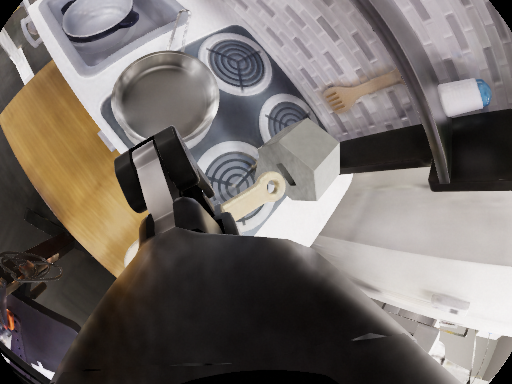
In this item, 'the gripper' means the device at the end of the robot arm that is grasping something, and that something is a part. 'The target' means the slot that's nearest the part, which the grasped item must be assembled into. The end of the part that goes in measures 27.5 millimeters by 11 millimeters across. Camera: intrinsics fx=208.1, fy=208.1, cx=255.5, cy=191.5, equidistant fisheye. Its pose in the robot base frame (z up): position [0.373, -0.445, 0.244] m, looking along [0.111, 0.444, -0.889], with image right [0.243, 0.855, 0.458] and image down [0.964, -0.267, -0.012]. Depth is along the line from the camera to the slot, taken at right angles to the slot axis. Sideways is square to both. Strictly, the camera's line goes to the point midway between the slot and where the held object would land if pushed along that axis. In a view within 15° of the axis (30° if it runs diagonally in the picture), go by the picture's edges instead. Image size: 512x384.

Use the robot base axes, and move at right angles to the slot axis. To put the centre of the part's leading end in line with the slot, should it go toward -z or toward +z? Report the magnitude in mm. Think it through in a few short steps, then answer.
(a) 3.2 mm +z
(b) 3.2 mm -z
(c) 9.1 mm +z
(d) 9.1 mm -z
Move toward the bottom of the picture ≈ -0.5 mm, along [0.85, 0.39, 0.35]
Move further from the camera ≈ 9.5 mm, along [0.32, 0.14, -0.94]
z: -0.5 × 0.35 + 9.5 × -0.94 = -9.1 mm
Answer: d

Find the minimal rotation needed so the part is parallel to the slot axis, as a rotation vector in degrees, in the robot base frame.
[-3, -1, 11]

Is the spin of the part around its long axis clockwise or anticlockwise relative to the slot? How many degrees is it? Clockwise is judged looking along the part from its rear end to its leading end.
Clockwise, 4 deg

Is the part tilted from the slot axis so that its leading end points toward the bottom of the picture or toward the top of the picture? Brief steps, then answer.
Leading end at [282, 179]
50 mm back along its center line: [237, 206]
If it were straight, that would be at [245, 216]
The difference has a component of 12.1 px toward the top of the picture
At about 1.17 px/mm, that's 12.1 / 1.17 = 10.3 mm
Its rear end leans asin(10.3 / 50) = 12° that way, so its leading end points toward the bottom of the picture
Answer: Down

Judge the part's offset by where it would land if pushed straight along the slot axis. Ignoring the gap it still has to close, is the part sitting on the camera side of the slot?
Yes

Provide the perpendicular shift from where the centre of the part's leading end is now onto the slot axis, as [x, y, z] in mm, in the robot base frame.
[2.6, 1.2, -9.1]
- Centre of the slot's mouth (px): [286, 174]
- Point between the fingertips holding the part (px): [215, 220]
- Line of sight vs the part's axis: 62 deg
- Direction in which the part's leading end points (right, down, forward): [0.81, -0.48, 0.35]
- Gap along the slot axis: 12.7 mm
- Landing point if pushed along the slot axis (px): [290, 171]
